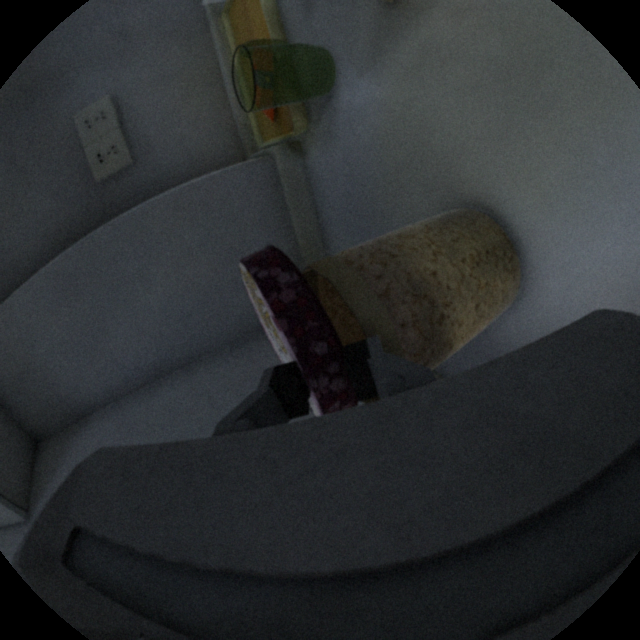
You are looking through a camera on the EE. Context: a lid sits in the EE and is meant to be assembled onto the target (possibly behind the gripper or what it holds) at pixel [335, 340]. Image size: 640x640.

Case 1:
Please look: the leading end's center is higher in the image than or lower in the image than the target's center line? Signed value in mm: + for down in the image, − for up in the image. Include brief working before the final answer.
Leading end at [306, 330], target at [335, 340]
Gap along the axis ≈ 14.1 mm
Pushed straight on, it lands at [327, 319]
Its miss has a component of 21.9 px up in the image
Scale that way ≈ 1.7 px/mm
Offset = 21.9 / 1.7 = 12.9 mm
Answer: -12.9
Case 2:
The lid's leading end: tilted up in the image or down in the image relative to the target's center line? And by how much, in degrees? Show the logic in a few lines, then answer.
Leading end at [306, 330]
10 mm back along its center line: [291, 338]
If it were straight, that would be at [290, 338]
The difference has a component of 0.3 px down in the image
At about 1.8 px/mm, that's 0.3 / 1.8 = 0.2 mm
Its rear end leans asin(0.2 / 10) = 1° that way, so its leading end points up in the image
Answer: up, 1°
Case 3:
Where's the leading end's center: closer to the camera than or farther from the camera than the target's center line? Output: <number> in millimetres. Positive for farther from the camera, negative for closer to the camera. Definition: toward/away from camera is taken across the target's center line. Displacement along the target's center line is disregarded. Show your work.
Leading end at [306, 330], target at [335, 340]
Gap along the axis ≈ 14.1 mm
Pushed straight on, it lands at [327, 319]
Its miss has a component of 2.9 px closer to the camera
Scale that way ≈ 0.47 px/mm
Offset = 2.9 / 0.47 = 6.2 mm
Answer: -6.2
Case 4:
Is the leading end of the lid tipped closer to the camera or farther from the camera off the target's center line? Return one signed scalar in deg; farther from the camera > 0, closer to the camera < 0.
0
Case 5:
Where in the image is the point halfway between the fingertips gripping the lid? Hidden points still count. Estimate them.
[326, 364]
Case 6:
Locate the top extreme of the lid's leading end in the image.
[265, 253]
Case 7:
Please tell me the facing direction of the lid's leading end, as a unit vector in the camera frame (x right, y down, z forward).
[0.86, -0.45, 0.26]
